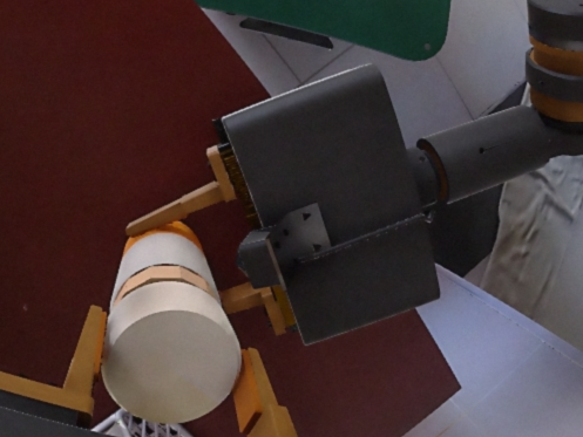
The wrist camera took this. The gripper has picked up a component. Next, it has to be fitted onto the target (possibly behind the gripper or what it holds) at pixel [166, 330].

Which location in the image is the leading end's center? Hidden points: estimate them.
(167, 341)
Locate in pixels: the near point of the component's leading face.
(164, 281)
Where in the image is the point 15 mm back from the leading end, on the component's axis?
(170, 359)
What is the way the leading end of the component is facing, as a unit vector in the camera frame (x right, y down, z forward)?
[-0.12, -0.33, 0.94]
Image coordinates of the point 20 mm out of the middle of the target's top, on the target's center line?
(167, 351)
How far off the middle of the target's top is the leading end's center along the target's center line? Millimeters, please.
11.0 mm
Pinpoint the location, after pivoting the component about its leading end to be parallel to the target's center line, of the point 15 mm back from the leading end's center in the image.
(167, 358)
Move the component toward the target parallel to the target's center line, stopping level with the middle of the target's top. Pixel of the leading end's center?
(166, 330)
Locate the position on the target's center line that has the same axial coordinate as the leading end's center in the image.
(167, 341)
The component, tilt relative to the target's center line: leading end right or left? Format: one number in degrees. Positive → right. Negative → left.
-4
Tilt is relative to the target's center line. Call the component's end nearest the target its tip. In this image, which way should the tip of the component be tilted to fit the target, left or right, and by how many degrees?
Right, 4 degrees
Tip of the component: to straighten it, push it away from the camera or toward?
Away
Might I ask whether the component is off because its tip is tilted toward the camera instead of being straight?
Yes
